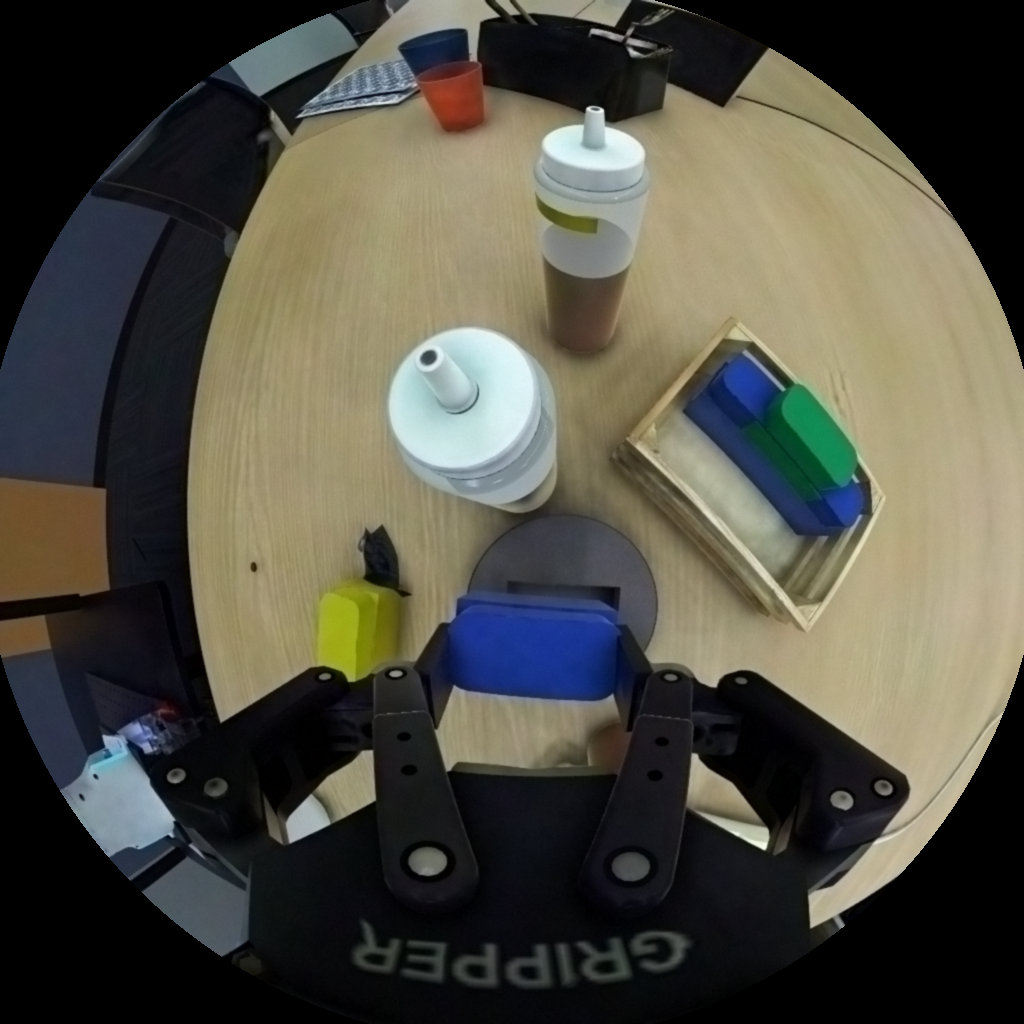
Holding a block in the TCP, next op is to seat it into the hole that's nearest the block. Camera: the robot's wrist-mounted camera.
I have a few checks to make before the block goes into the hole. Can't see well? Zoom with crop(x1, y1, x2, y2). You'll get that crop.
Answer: crop(390, 470, 640, 720)
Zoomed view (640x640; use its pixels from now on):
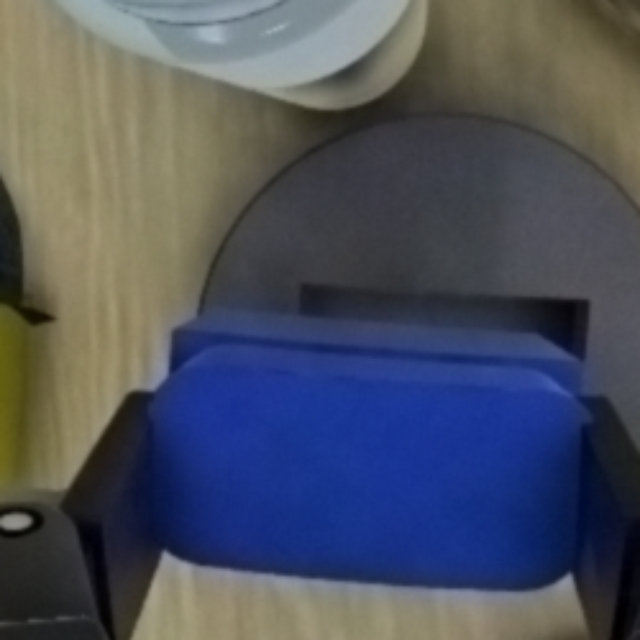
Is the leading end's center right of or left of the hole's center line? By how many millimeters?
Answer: 14 mm left
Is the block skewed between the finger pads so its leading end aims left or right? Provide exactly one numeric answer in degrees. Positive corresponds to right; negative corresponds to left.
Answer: -0.4
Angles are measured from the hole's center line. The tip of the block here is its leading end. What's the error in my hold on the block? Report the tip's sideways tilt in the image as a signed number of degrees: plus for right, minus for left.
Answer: -3.7°
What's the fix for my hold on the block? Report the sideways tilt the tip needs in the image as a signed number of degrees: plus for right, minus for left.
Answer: 3.7°
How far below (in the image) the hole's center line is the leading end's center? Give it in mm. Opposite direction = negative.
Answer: 0
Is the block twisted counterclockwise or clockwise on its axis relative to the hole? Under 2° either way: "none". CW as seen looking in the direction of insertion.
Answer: none
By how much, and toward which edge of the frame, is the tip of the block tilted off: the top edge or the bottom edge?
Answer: 5.0° toward the bottom edge
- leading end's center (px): (368, 402)
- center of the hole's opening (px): (440, 364)
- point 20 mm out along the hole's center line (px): (442, 387)
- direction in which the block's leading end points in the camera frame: [0.05, 0.13, 0.99]
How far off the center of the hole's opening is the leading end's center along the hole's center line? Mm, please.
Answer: Unclear when looking along the axis: roughly 25 to 47 mm. A look from the side would settle it.
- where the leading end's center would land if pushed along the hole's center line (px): (377, 364)
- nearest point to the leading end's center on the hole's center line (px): (442, 402)
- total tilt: 6.3°
